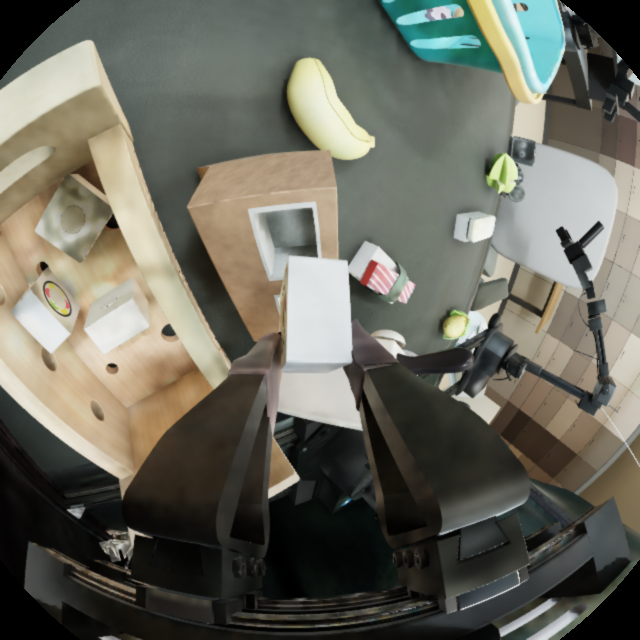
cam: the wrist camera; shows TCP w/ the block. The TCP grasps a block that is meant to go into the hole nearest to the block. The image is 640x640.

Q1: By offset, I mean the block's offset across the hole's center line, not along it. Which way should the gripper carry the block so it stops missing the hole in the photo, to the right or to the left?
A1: It should carry it to the left.
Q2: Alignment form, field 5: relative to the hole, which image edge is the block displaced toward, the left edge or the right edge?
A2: Right edge
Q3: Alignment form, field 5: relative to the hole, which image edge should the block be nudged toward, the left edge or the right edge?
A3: Left edge
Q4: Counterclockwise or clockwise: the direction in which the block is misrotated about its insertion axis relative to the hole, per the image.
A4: clockwise
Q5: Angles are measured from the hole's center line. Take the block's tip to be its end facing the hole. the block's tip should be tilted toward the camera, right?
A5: no
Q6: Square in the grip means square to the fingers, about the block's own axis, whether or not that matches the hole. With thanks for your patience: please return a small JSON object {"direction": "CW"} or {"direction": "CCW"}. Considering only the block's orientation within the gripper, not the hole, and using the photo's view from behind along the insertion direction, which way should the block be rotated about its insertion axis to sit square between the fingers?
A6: {"direction": "CCW"}
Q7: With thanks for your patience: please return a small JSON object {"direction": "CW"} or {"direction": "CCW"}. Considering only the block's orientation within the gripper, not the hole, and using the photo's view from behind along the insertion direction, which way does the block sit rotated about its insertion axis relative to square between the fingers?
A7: {"direction": "CW"}
